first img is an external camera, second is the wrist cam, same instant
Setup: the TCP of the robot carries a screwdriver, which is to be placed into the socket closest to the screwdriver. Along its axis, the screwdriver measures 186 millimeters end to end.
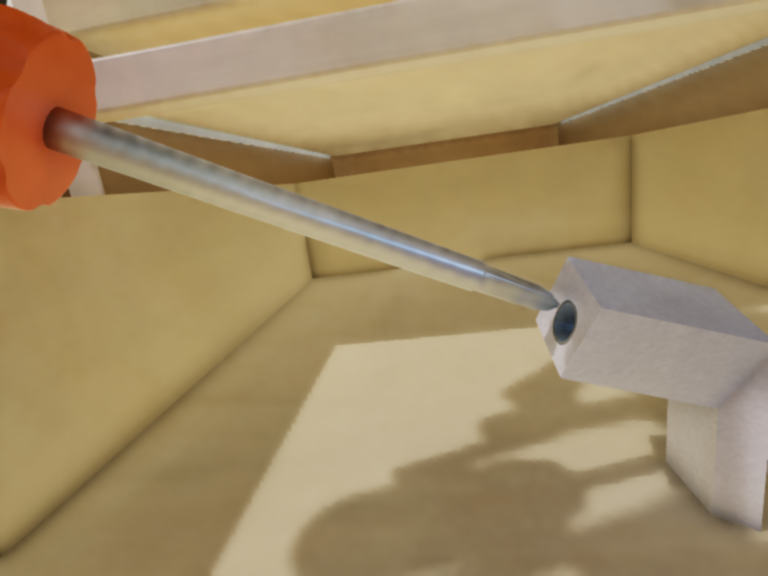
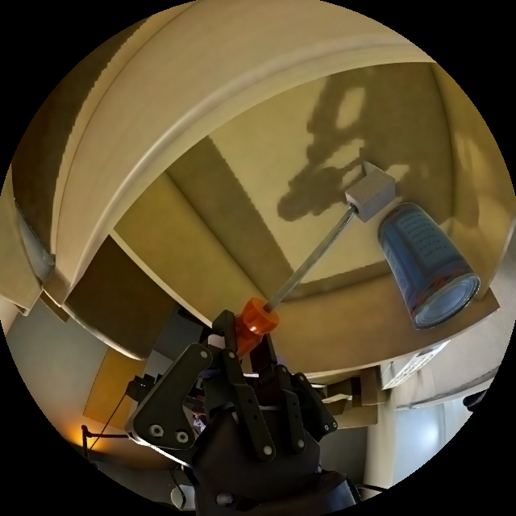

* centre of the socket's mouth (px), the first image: (564, 322)
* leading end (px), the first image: (557, 304)
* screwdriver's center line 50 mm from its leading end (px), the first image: (349, 231)
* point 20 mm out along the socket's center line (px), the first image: (477, 304)
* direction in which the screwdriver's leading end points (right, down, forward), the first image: [0.91, 0.29, 0.29]
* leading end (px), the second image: (354, 207)
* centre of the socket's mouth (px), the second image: (354, 208)
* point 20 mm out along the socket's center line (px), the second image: (334, 223)
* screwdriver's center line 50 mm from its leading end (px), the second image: (312, 260)
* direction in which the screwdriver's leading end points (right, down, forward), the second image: [0.64, -0.75, -0.17]
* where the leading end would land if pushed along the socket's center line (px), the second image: (355, 206)
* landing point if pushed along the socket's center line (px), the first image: (563, 305)

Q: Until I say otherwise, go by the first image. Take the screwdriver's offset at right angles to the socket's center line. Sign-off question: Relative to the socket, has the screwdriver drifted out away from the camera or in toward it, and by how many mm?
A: Out away from the camera, 2.0 mm

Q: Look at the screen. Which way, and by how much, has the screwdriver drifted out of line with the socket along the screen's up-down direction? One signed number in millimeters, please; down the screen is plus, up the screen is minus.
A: -3.5 mm

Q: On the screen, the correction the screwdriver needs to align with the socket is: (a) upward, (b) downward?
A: (b) downward

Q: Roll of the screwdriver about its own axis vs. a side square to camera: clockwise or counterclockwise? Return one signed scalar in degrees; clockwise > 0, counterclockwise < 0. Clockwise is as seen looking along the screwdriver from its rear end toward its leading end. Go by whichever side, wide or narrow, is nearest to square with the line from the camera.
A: +23

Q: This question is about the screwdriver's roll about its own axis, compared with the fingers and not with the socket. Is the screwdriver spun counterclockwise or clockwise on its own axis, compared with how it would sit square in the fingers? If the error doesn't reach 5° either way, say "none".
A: clockwise

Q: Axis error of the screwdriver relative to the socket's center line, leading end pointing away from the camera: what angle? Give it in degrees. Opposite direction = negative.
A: +12

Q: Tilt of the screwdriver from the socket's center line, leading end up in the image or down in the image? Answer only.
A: down

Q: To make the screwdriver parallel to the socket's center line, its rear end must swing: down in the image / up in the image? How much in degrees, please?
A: down, 6°

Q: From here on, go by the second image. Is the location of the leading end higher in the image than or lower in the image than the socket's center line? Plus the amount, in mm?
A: higher, 0.5 mm

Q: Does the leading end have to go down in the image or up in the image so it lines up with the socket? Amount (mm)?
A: down, 0.5 mm
